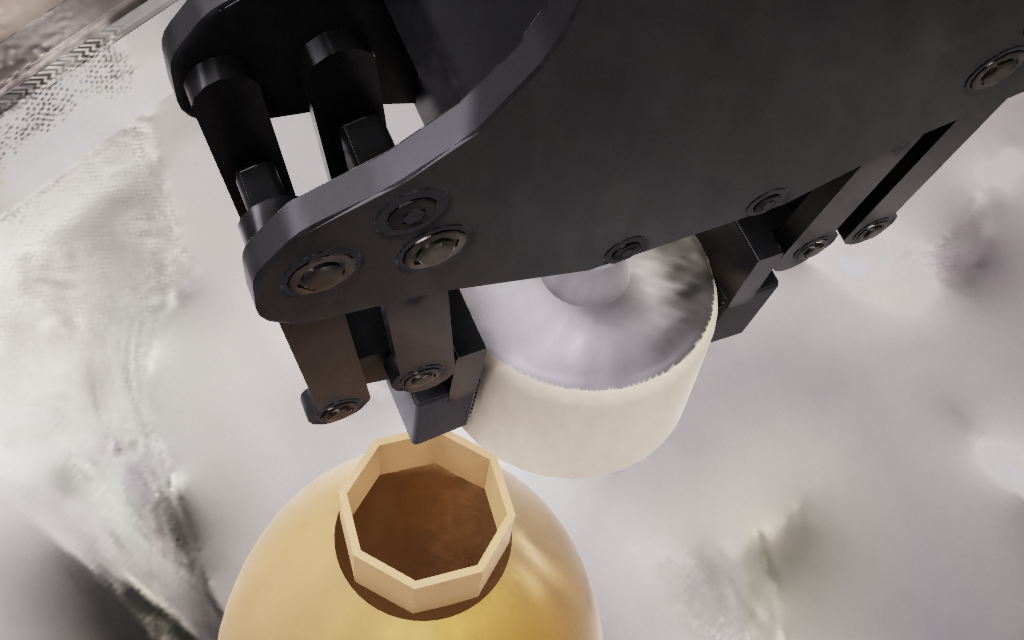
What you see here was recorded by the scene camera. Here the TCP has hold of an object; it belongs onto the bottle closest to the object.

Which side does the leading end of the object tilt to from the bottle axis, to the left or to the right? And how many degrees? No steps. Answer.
Right, 1°
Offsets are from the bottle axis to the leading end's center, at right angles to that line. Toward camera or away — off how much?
6 mm away from the camera.
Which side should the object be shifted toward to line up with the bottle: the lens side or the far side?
the lens side
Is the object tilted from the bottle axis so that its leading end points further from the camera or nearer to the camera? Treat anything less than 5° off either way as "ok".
ok
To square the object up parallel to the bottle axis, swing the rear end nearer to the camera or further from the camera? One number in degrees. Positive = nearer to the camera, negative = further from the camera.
1
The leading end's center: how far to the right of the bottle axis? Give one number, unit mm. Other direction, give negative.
18
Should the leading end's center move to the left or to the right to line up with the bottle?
Left
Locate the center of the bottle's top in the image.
[426, 503]
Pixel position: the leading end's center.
[563, 369]
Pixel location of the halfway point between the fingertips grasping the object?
[556, 345]
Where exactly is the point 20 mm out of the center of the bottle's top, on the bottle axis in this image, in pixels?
[430, 453]
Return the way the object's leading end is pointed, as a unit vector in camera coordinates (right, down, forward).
[-0.08, 0.55, 0.83]
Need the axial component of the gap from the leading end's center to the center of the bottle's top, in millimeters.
44 mm
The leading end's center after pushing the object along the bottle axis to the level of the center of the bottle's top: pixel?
[532, 492]
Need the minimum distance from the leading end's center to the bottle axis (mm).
19 mm
